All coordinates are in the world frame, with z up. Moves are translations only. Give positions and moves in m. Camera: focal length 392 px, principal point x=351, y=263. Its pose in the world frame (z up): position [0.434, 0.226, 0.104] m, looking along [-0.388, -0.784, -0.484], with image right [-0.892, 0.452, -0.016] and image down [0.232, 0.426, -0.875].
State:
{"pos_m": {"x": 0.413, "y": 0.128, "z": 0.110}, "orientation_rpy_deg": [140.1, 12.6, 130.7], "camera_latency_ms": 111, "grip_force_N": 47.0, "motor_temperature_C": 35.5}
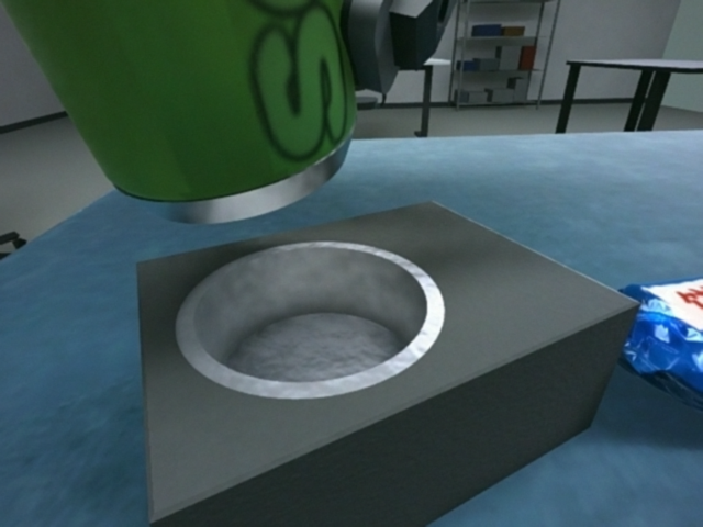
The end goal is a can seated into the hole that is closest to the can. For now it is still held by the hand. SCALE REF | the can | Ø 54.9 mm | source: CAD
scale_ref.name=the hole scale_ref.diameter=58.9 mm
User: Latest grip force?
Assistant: 47.0 N

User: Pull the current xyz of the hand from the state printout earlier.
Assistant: {"x": 0.413, "y": 0.128, "z": 0.110}

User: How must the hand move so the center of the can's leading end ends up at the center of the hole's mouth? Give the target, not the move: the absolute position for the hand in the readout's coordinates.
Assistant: {"x": 0.404, "y": 0.141, "z": 0.076}
